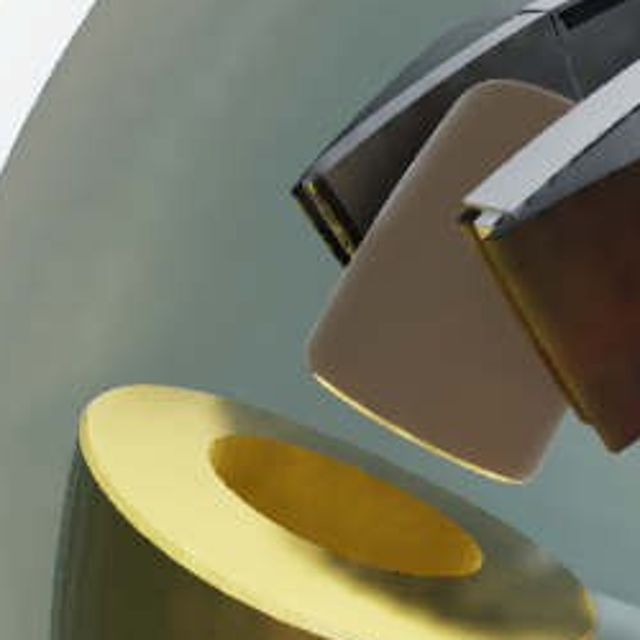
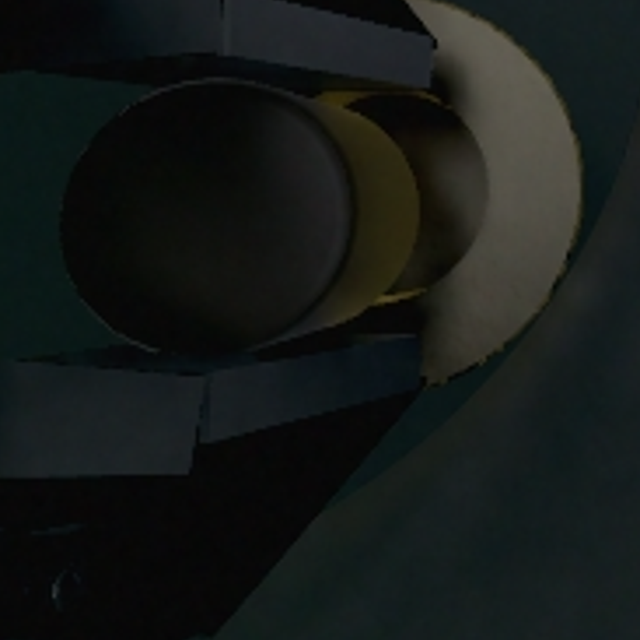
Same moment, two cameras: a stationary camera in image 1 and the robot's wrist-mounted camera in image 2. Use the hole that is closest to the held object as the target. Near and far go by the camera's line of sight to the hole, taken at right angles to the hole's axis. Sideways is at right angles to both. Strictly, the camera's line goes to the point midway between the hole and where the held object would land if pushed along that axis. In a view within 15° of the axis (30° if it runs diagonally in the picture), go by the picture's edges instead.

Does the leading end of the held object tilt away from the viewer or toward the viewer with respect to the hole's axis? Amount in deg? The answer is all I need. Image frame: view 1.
toward, 3°
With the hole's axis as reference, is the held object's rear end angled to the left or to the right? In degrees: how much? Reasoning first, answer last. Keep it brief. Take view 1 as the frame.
Leading end at (412, 427)
10 mm back along its center line: (456, 341)
If it were straight, that would be at (450, 338)
The difference has a component of 6.8 px to the right
At about 9.34 px/mm, that's 6.8 / 9.34 = 0.7 mm
Its rear end leans asin(0.7 / 10) = 4° that way, so its leading end points to the left
=> right, 4°
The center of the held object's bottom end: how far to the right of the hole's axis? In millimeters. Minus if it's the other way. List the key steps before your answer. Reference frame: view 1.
Leading end at (412, 427), hole at (346, 500)
Gap along the axis ≈ 8.2 mm
Pushed straight in, it lands at (385, 499)
Its miss has a component of 36.5 px to the right
Scale that way ≈ 9.73 px/mm
Offset = 36.5 / 9.73 = 3.8 mm
=> 3.8
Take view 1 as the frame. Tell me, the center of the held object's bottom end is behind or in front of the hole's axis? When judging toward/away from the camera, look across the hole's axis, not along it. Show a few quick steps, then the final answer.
Leading end at (412, 427), hole at (346, 500)
Gap along the axis ≈ 8.2 mm
Pushed straight in, it lands at (385, 499)
Its miss has a component of 16.9 px away from the viewer
Scale that way ≈ 2.62 px/mm
Offset = 16.9 / 2.62 = 6.5 mm
=> behind
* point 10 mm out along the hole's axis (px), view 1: (382, 403)
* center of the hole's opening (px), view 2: (372, 192)
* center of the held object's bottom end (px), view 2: (302, 216)
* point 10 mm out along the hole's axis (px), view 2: (361, 191)
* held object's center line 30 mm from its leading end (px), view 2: (219, 217)
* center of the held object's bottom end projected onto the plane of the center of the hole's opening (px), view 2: (314, 215)
